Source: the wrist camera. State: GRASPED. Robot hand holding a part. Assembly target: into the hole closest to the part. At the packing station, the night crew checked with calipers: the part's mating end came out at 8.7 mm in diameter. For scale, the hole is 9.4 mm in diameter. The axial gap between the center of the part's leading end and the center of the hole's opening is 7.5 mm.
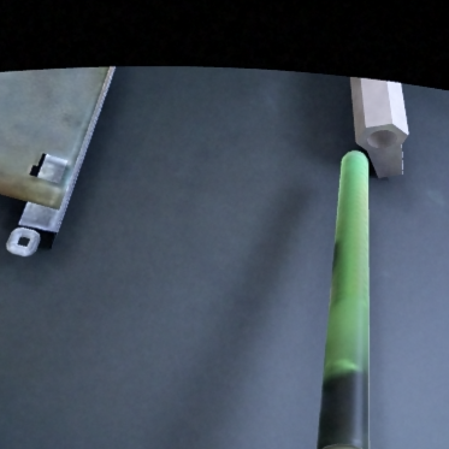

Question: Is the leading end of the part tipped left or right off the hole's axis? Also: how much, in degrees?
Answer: Right, 4.0°
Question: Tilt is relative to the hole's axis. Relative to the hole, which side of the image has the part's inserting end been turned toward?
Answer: Right
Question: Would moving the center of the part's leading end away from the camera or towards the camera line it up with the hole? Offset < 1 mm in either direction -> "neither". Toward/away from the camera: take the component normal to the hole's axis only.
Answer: Away
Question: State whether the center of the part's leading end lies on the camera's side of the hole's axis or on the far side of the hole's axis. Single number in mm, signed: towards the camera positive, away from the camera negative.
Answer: 1.8
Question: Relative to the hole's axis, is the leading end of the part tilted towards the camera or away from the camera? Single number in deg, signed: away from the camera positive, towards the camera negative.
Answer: 17.7
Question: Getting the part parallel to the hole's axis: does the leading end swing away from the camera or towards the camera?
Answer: Towards
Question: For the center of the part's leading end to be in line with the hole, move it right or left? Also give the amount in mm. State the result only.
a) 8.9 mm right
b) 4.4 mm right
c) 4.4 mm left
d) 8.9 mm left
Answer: a
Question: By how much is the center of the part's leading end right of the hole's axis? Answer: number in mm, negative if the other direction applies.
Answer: -8.9
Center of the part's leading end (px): [355, 158]
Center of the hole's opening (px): [382, 139]
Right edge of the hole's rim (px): [397, 137]
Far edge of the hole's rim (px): [383, 148]
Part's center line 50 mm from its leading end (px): [349, 288]
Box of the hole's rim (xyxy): [367, 130, 397, 148]
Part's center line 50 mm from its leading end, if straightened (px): [368, 323]
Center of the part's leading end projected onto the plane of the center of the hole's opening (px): [353, 138]
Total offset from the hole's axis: 9.1 mm
